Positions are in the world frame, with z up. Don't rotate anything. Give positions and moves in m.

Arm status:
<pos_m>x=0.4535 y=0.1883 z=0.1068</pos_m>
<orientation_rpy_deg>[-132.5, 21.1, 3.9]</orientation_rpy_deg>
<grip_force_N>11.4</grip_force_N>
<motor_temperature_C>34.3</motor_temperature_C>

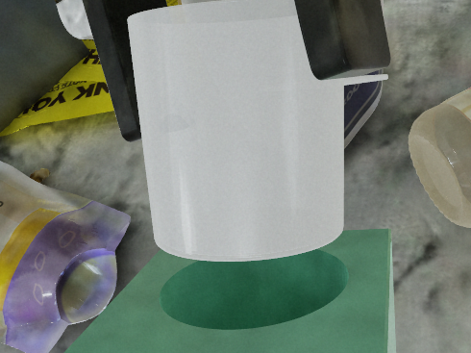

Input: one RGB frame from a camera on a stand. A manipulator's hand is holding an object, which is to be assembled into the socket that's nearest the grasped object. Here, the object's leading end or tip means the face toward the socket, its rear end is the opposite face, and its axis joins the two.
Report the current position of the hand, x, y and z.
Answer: x=0.4535 y=0.1883 z=0.1068
